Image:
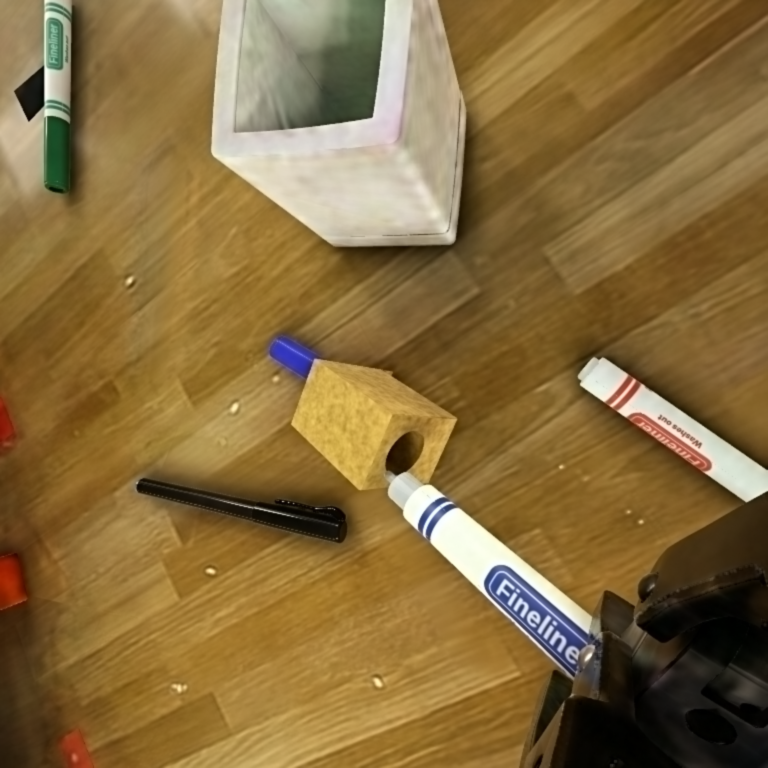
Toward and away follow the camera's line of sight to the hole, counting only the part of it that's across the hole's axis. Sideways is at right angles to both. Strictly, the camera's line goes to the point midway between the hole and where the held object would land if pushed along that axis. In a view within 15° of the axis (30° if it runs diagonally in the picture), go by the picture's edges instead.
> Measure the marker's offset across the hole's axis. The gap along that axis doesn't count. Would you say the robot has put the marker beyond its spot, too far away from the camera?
No
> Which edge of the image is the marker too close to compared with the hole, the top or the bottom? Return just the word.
bottom
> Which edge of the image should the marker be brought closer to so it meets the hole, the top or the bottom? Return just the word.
top
